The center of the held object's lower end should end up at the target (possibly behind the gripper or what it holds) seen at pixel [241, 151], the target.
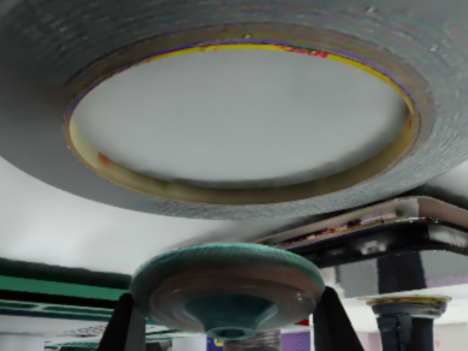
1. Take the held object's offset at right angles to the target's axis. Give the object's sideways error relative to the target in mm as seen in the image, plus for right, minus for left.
-3.3 mm
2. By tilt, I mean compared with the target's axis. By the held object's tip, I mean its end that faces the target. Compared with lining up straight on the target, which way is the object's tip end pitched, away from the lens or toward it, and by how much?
Away from the lens, 11°
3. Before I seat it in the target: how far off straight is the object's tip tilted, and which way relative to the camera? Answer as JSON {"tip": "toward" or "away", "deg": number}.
{"tip": "away", "deg": 11}
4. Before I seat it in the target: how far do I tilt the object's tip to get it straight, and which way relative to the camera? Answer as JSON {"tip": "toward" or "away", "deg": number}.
{"tip": "toward", "deg": 11}
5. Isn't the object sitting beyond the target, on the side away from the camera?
Yes
